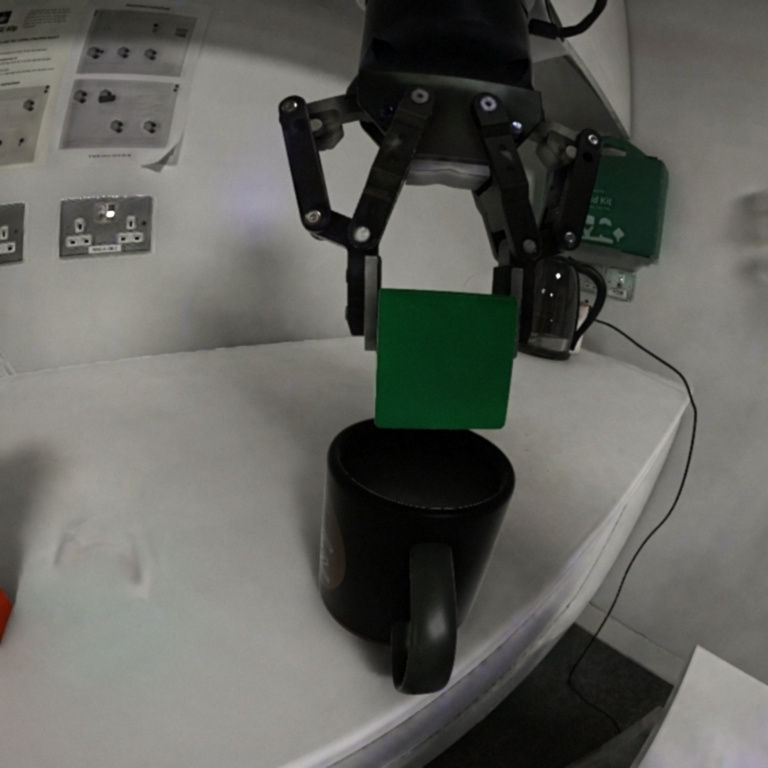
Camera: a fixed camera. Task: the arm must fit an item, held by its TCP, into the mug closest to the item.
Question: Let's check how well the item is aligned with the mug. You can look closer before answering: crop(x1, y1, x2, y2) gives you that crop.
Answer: crop(280, 260, 610, 590)
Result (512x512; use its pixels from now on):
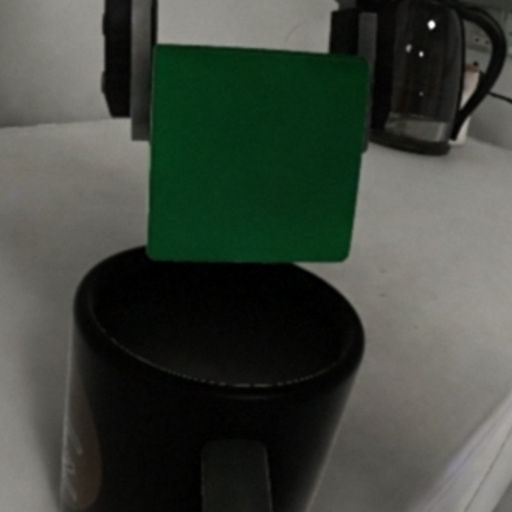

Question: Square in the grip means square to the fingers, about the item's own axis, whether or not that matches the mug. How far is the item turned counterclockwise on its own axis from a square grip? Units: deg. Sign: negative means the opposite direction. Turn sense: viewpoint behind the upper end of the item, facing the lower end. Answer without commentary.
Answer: 1

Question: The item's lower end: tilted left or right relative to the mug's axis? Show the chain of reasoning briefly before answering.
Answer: Lower end at (236, 231)
50 mm back along its center line: (248, 47)
If it were straight, that would be at (265, 50)
The difference has a component of 17.7 px left
At about 3.89 px/mm, that's 17.7 / 3.89 = 4.6 mm
Its upper end leans asin(4.6 / 50) = 5° that way, so its lower end points right
=> Right

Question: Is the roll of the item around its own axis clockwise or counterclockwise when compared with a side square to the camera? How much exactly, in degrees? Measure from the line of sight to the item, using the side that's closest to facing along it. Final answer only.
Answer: 10° counterclockwise

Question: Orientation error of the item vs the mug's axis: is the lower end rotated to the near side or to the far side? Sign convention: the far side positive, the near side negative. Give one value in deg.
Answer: -4

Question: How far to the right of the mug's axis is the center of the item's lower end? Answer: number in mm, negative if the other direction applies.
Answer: 0.1

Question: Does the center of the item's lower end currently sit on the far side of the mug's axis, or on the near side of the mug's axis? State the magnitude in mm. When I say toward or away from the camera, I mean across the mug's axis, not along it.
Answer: 0.4 mm to the near side
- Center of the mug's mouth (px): (223, 301)
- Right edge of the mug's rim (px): (352, 323)
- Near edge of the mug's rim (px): (207, 381)
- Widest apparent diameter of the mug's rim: 265 px
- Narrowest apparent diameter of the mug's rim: 134 px
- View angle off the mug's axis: 61°
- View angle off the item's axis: 72°
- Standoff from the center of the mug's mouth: 22.8 mm
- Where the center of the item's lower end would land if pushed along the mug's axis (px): (223, 302)
